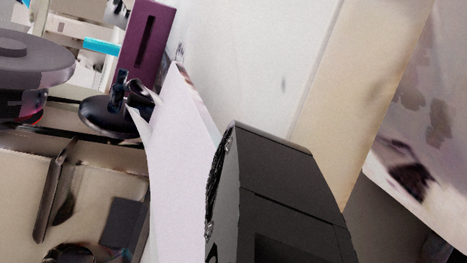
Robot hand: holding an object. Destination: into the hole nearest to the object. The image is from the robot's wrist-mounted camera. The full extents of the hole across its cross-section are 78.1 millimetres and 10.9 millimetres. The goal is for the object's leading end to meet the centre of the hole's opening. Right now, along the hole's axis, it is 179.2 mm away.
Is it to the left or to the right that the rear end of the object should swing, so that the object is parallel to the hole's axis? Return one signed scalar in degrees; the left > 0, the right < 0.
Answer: 0.3
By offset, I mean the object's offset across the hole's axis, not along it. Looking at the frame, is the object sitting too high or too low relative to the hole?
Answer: Too low
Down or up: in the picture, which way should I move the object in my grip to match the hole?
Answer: up
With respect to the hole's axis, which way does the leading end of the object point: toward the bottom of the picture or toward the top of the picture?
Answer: up
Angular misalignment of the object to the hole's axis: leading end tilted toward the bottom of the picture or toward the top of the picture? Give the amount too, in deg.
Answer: 2.4° up
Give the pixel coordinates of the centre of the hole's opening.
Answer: (144,42)
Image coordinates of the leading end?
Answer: (162,99)
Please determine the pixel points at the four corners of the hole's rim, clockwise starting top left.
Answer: (148,14), (156,16), (140,69), (133,67)
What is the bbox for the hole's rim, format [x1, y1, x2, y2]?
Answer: [133, 14, 156, 69]
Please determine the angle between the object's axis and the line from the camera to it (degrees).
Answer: 25.7
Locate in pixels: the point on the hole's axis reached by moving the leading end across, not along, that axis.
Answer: (156,87)
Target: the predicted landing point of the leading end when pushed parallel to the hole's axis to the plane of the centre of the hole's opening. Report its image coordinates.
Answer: (148,50)
